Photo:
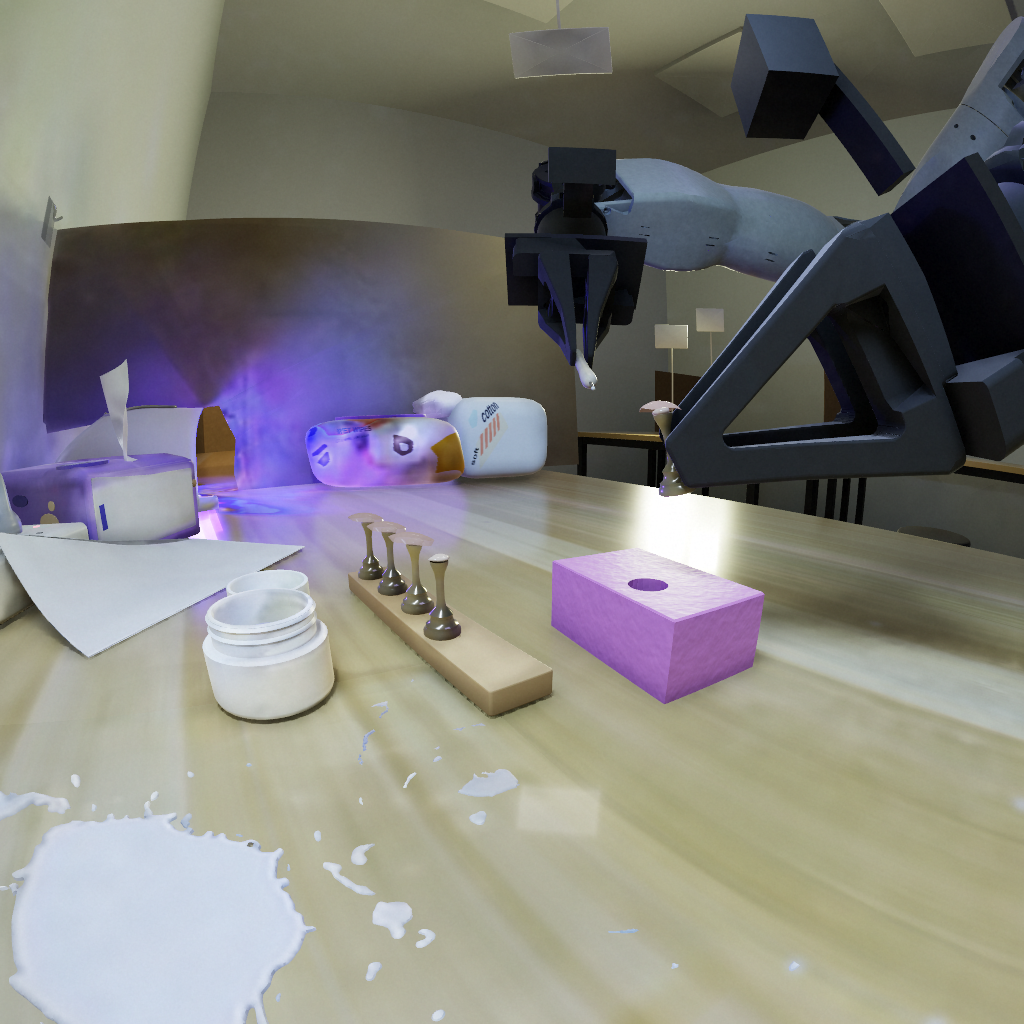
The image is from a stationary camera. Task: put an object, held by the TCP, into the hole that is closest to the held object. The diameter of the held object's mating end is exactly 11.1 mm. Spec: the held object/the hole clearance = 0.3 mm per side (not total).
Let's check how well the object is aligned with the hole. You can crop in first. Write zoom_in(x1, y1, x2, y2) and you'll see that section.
zoom_in(530, 320, 850, 640)
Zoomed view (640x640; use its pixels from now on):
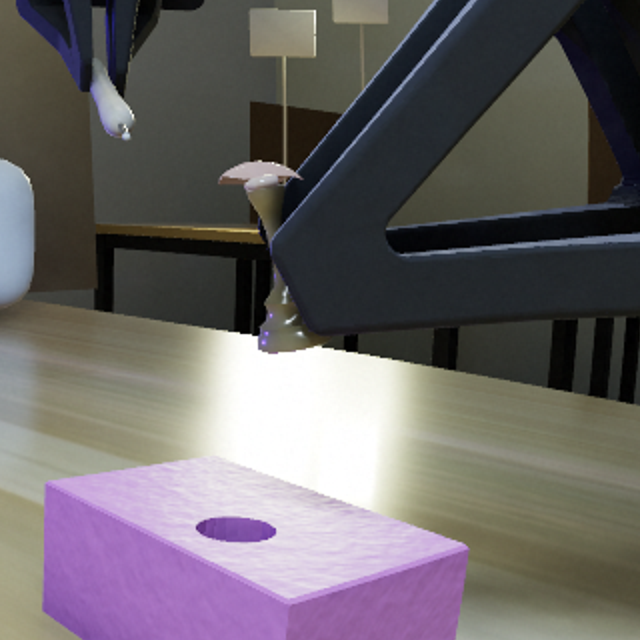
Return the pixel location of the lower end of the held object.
(296, 344)
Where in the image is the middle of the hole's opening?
(236, 529)
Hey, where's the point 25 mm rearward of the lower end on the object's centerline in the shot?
(261, 171)
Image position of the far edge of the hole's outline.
(238, 516)
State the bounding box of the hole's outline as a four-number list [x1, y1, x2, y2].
[195, 516, 276, 542]
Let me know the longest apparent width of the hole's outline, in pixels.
81 px
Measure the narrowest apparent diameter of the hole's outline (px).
26 px
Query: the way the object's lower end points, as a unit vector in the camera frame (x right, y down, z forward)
[0.23, 0.96, 0.15]
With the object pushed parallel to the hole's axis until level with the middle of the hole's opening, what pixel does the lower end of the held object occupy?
(285, 520)
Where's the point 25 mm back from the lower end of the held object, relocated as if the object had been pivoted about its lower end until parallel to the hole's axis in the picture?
(301, 168)
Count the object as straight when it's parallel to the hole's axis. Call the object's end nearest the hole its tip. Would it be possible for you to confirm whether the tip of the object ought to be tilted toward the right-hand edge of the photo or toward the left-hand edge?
It ought to be tilted toward the left-hand edge.
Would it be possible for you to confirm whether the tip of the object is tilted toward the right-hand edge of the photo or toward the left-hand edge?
It is tilted toward the right-hand edge.
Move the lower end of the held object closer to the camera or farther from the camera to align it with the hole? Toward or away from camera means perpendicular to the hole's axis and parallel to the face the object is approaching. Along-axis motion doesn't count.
Closer
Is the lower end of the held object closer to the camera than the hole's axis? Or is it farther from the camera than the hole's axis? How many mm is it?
Farther, 5.6 mm
